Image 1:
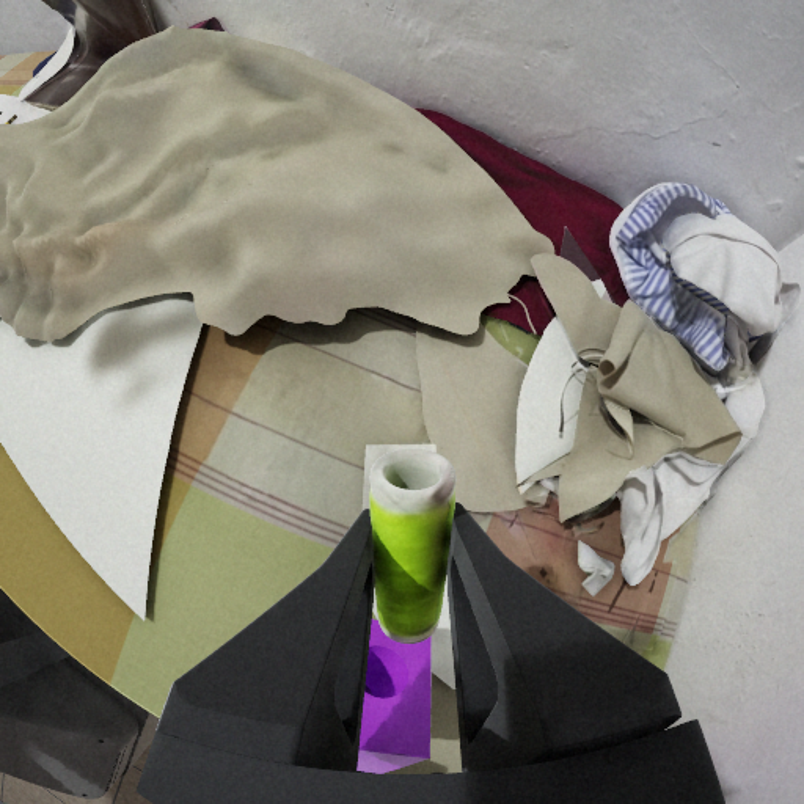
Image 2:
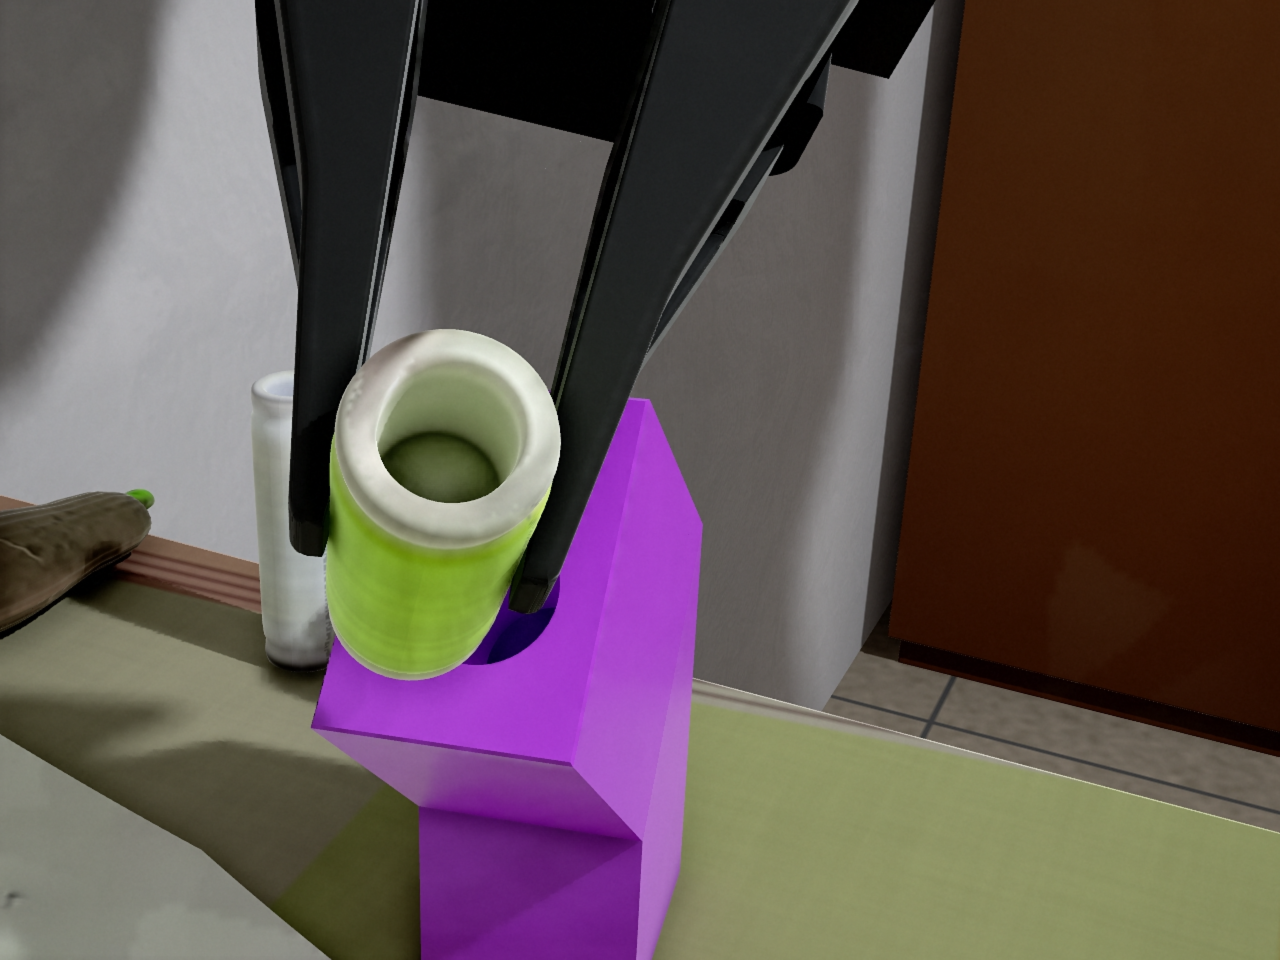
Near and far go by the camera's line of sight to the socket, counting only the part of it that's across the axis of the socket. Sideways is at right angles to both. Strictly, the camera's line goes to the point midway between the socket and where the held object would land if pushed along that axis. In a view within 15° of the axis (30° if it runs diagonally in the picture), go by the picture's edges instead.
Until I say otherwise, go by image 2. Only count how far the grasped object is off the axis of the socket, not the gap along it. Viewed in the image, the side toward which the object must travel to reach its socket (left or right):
Right
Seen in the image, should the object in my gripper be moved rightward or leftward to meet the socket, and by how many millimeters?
Rightward, 2.3 mm
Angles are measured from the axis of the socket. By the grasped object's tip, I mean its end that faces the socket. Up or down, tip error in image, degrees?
Up 5°
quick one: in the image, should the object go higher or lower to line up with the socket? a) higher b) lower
a
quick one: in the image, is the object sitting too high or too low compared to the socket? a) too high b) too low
b
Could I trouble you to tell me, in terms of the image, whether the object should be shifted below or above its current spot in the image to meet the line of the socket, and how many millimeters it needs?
Above, 10.4 mm
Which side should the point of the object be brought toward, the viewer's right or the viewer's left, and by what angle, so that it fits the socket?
The viewer's right, 22°
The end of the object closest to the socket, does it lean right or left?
It leans left.
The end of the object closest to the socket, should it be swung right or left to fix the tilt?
It should be swung right.
